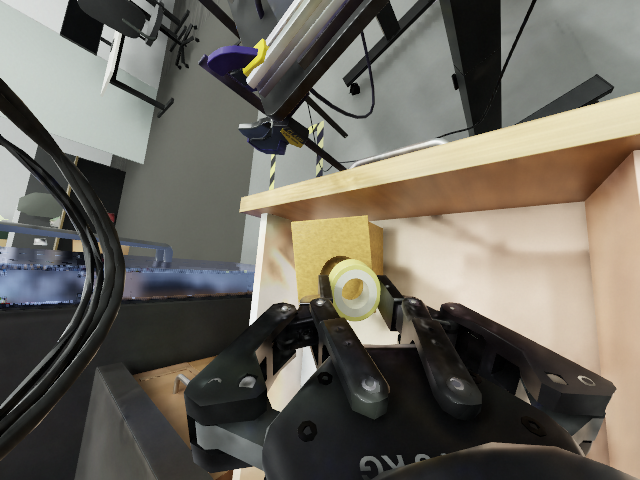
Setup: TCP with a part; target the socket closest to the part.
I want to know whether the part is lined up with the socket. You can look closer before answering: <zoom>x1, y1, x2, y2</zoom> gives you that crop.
<zoom>290, 210, 410, 330</zoom>
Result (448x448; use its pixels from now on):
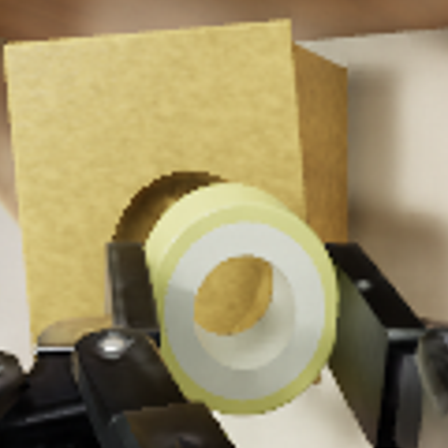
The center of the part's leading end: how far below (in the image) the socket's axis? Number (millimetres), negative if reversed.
-1.6
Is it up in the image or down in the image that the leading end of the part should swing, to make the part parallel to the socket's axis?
down
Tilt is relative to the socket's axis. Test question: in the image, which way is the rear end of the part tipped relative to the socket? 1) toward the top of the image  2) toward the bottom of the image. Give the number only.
2
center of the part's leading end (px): x=227, y=283
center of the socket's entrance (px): x=192, y=265
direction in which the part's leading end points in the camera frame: [-0.06, -0.15, 0.99]
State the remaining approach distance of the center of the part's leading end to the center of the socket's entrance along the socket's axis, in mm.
Unclear from nearly end-on: probably 9 to 30 mm. A side view would help.
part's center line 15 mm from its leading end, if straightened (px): x=244, y=300
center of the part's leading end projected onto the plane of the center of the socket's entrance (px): x=202, y=258
